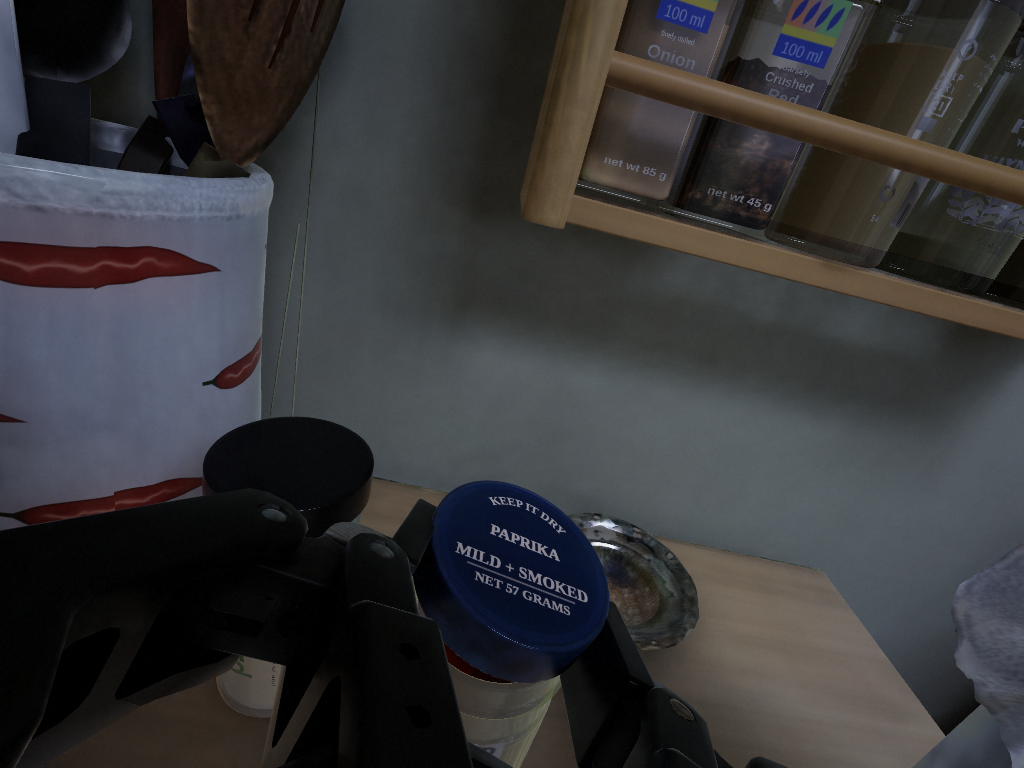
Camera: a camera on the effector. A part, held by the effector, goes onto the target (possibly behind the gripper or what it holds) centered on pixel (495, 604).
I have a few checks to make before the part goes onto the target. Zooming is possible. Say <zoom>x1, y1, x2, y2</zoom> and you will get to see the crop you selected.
<zoom>270, 420, 610, 760</zoom>
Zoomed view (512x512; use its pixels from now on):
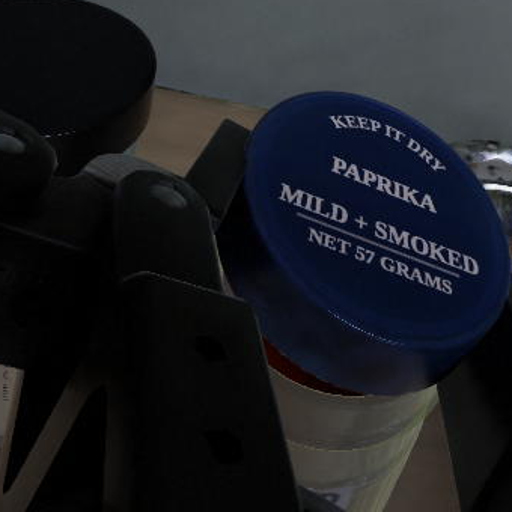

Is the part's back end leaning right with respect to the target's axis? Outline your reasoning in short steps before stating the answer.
Leading end at [351, 244]
10 mm back along its center line: [377, 208]
If it were straight, that would be at [365, 203]
The difference has a component of 12.7 px right
At about 5.91 px/mm, that's 12.7 / 5.91 = 2.1 mm
Its back end leans asin(2.1 / 10) = 12° that way, so its leading end points left
=> yes

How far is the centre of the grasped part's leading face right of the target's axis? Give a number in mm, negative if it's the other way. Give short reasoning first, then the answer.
Leading end at [351, 244], target at [339, 277]
Gap along the axis ≈ 7.7 mm
Pushed straight on, it lands at [341, 273]
Its miss has a component of 0.8 px right
Scale that way ≈ 5.59 px/mm
Offset = 0.8 / 5.59 = 0.1 mm
=> 0.1
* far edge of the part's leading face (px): [381, 154]
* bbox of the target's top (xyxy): [210, 181, 460, 409]
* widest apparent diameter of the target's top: 259 px
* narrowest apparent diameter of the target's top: 214 px
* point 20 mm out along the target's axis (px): [366, 196]
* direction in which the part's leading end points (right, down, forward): [-0.44, 0.79, 0.43]
